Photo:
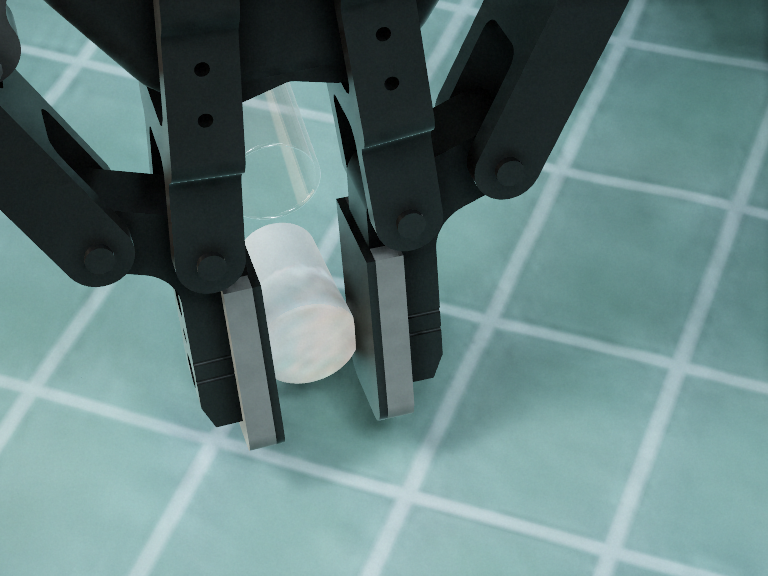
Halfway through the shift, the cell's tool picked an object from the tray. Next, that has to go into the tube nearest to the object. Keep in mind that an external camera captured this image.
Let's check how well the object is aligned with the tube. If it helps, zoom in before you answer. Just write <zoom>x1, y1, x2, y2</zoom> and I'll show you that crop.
<zoom>140, 120, 460, 440</zoom>
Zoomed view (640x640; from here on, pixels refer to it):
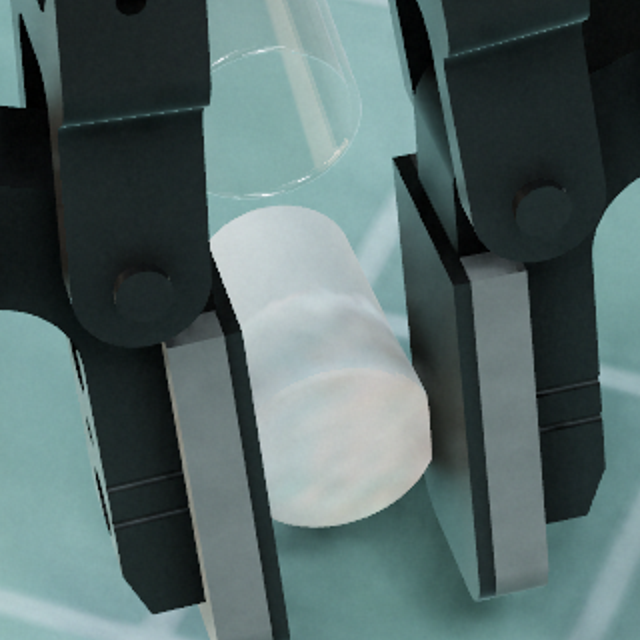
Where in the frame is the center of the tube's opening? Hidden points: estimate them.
(263, 125)
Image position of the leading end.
(271, 265)
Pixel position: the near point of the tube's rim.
(242, 59)
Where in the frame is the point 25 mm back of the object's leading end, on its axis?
(329, 430)
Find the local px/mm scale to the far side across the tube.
7.5
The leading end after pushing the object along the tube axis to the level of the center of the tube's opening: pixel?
(251, 204)
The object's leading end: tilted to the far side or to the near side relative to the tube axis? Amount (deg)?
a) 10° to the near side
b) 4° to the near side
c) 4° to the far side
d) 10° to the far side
c
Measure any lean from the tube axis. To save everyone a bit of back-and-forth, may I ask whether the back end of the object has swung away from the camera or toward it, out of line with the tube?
Toward
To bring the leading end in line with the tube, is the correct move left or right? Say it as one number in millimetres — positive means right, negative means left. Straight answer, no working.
3.6
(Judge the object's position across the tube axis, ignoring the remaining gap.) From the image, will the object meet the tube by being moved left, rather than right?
No
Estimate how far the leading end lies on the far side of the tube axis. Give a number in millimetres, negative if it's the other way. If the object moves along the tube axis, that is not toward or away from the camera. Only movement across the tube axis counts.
9.8
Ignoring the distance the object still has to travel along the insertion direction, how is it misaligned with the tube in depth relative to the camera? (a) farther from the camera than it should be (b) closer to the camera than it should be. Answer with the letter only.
a
